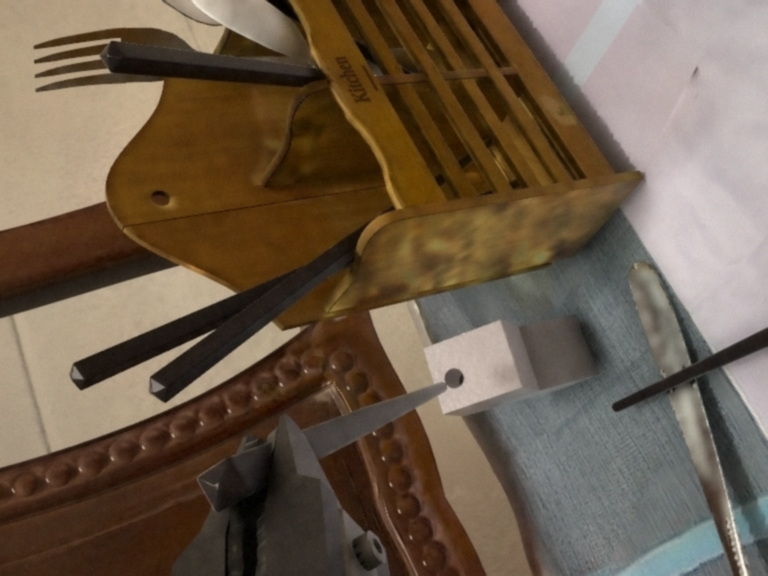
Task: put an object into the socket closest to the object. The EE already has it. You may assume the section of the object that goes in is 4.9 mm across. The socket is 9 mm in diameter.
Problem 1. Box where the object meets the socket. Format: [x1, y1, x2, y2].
[400, 330, 520, 450]
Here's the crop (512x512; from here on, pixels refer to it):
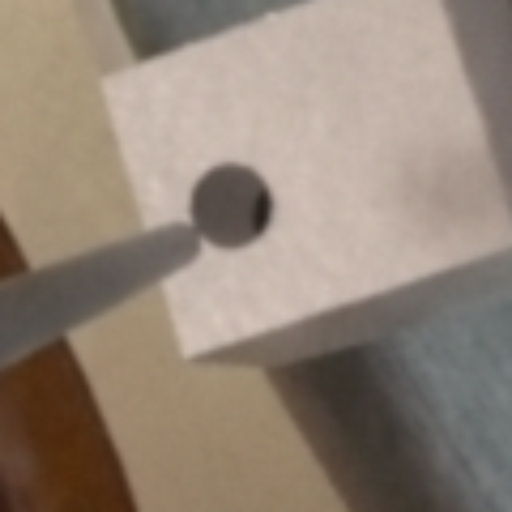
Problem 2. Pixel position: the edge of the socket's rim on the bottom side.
(223, 249)
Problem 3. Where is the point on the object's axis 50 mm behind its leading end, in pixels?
(93, 282)
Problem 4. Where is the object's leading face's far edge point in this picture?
(157, 240)
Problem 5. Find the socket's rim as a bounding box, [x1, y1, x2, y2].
[190, 163, 271, 249]
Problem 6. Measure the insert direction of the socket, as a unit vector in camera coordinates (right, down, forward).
[0.39, 0.15, 0.91]
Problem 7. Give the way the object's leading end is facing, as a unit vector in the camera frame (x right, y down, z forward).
[0.21, 0.04, 0.98]
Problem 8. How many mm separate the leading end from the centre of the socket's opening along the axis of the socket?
27.7 mm
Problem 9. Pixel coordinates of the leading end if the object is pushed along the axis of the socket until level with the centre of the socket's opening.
(266, 256)
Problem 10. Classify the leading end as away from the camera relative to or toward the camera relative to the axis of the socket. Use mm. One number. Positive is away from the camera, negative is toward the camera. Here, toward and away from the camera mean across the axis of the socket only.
-4.9
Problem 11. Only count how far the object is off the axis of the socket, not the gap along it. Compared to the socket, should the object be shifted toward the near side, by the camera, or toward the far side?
Toward the far side, 4.9 mm.
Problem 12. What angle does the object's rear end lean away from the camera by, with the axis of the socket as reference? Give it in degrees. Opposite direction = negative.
-12
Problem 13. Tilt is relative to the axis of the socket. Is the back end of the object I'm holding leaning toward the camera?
Yes.
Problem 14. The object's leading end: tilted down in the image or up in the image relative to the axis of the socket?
up
